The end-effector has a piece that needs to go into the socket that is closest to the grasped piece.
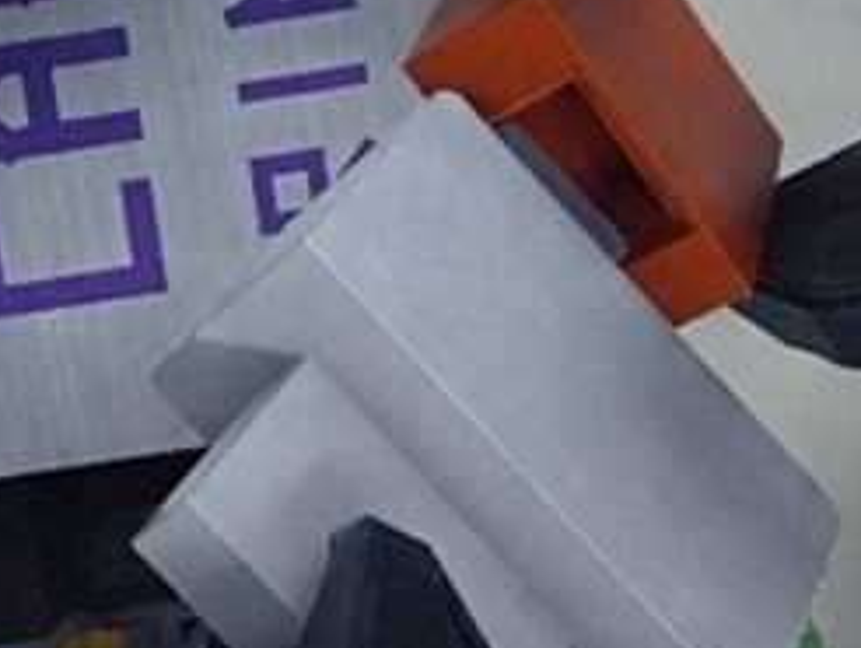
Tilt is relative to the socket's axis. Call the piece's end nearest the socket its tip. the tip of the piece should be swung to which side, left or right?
left
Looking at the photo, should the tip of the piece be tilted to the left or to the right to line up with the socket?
To the left.
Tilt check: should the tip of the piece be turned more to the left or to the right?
left
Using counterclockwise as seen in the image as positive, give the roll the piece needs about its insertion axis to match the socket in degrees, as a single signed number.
-11
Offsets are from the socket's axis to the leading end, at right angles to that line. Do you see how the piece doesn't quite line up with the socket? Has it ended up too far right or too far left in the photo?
It's ended up too far left.
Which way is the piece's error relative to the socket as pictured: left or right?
Left
